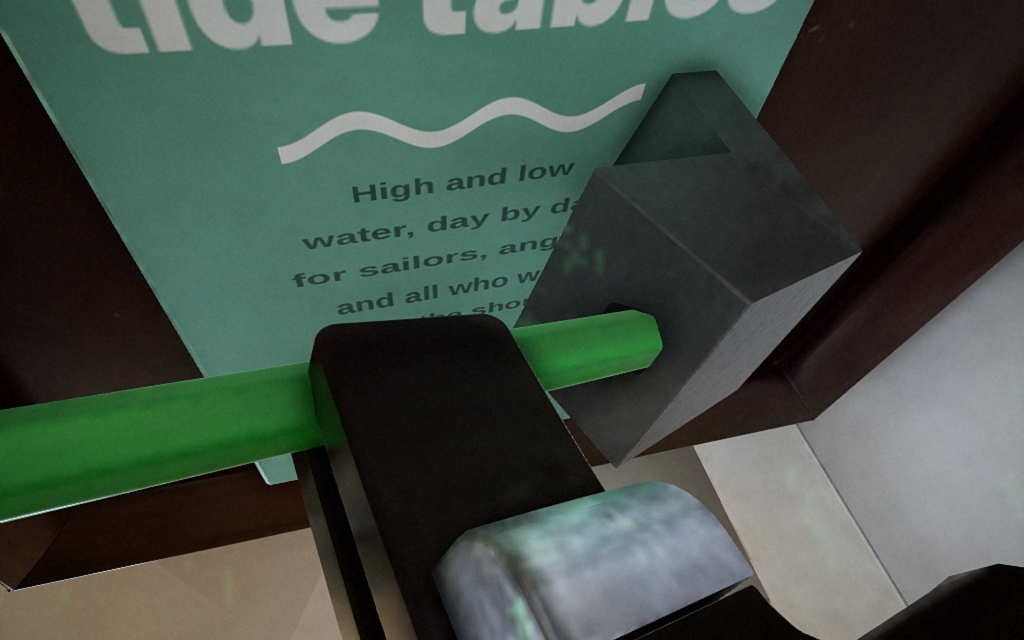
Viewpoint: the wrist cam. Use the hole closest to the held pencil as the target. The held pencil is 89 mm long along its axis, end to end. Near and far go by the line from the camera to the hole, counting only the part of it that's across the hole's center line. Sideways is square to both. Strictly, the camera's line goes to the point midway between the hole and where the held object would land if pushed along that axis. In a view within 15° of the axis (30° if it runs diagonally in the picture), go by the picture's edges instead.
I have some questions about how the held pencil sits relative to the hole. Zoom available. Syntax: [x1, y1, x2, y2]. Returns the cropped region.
[530, 200, 800, 470]
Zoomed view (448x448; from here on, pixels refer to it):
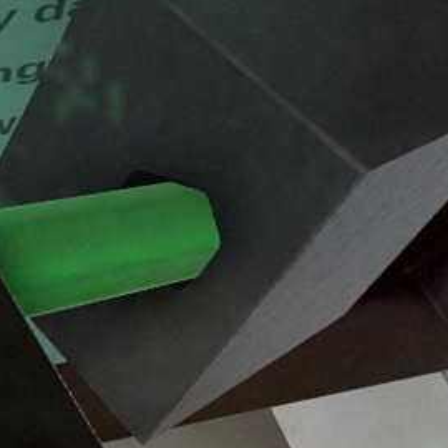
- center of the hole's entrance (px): [158, 229]
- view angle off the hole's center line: 39 degrees

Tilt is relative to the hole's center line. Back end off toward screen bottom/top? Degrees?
Toward screen top, 9°

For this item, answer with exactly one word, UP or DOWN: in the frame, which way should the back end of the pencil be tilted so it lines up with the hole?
DOWN
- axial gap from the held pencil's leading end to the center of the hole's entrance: 5.5 mm
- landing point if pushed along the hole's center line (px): [217, 214]

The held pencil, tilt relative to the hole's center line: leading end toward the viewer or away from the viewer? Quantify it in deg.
5 degrees toward

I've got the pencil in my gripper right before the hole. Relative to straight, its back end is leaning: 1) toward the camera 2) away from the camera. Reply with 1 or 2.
2
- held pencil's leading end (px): [183, 229]
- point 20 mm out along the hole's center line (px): [21, 288]
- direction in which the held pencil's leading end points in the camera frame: [0.80, -0.12, 0.59]

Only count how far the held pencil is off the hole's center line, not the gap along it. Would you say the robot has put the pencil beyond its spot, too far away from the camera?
No

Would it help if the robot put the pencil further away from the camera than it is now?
Yes
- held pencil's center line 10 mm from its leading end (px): [103, 245]
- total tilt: 10 degrees
